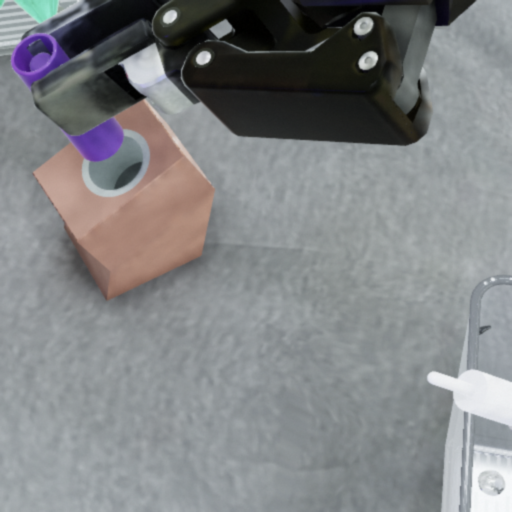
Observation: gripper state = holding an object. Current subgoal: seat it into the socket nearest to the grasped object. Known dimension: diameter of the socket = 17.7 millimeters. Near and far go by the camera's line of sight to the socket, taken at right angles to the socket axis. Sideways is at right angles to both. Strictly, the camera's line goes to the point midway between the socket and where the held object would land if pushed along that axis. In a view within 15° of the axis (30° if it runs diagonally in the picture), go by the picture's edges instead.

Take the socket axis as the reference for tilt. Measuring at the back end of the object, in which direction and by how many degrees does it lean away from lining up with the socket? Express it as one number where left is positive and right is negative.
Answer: -4°
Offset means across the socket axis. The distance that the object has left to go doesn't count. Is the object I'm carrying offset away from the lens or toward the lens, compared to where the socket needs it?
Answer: It's offset away from the lens.
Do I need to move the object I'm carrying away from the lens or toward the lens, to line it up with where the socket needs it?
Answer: I need to move it toward the lens.
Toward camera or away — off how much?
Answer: 1 mm away from the camera.
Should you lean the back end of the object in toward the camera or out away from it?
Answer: toward
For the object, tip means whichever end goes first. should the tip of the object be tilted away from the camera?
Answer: yes
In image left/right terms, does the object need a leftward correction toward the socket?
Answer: Yes
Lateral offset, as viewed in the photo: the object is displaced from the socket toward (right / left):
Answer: Right
